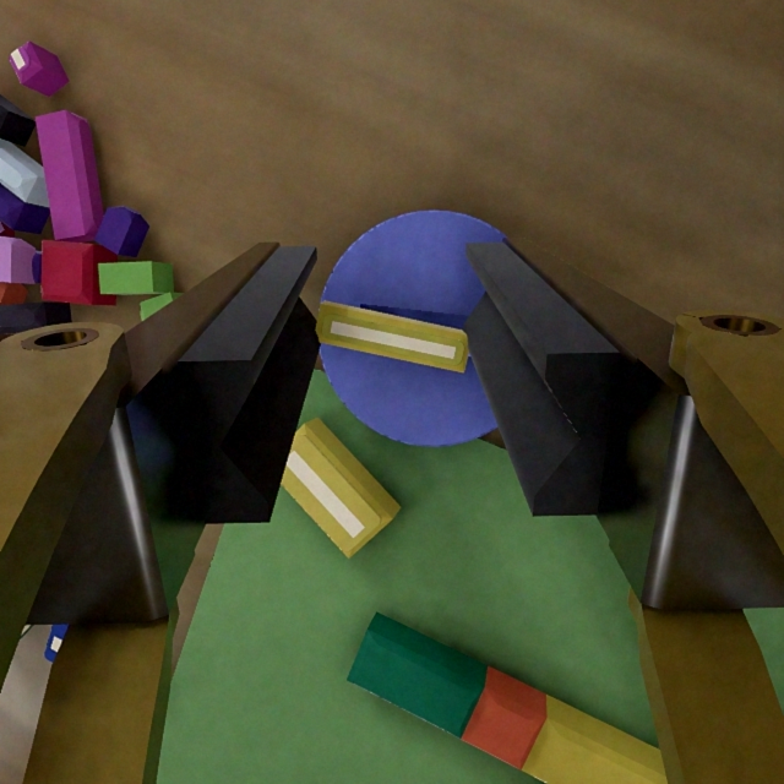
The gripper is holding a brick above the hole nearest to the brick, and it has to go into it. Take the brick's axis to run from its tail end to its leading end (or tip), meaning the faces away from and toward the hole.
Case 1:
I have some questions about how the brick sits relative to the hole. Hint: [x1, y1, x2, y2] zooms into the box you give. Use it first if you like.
[270, 130, 600, 460]
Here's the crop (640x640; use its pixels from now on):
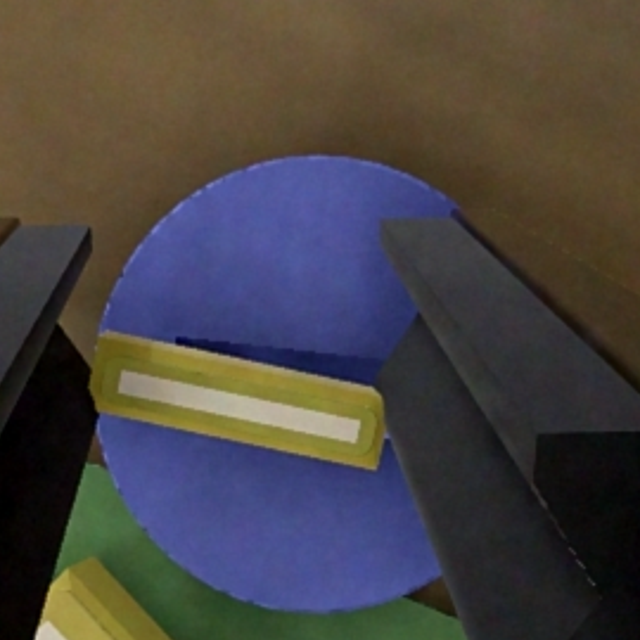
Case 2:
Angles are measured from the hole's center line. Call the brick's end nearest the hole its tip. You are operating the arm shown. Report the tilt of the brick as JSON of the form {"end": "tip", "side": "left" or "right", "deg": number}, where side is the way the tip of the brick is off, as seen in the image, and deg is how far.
{"end": "tip", "side": "left", "deg": 14}
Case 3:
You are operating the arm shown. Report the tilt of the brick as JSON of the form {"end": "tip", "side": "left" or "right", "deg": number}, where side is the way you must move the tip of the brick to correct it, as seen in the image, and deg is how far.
{"end": "tip", "side": "right", "deg": 14}
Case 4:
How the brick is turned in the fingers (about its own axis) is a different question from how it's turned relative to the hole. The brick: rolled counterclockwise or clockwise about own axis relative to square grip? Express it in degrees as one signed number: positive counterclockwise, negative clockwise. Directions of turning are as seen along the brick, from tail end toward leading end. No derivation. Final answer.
-13
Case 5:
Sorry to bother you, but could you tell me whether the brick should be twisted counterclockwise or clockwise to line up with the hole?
Counterclockwise
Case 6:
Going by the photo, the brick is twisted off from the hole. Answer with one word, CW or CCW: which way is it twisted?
CW
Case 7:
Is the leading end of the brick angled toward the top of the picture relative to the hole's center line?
yes
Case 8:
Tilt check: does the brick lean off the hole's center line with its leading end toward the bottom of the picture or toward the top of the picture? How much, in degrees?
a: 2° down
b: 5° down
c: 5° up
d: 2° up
c
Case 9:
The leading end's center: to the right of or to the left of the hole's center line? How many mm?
left, 7.0 mm
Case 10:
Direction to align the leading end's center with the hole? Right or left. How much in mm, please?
right, 7.0 mm
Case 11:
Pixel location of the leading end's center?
(238, 393)
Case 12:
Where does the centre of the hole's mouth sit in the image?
(306, 389)
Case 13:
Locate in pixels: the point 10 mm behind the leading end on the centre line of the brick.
(239, 404)
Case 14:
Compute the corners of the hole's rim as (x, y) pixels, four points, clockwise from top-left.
(175, 336), (454, 367), (443, 445), (168, 411)
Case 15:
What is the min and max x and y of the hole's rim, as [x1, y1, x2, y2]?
[168, 336, 454, 445]
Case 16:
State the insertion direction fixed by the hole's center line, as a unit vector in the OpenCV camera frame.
[0.23, -0.12, 0.97]
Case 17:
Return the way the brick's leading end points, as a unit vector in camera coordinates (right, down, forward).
[-0.02, -0.21, 0.98]
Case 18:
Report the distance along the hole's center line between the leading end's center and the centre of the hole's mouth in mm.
Can't tell exactly when looking along the axis: roughly 0 to 12 mm. A side view would settle it.
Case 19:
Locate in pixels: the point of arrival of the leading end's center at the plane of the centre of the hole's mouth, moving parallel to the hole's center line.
(248, 392)
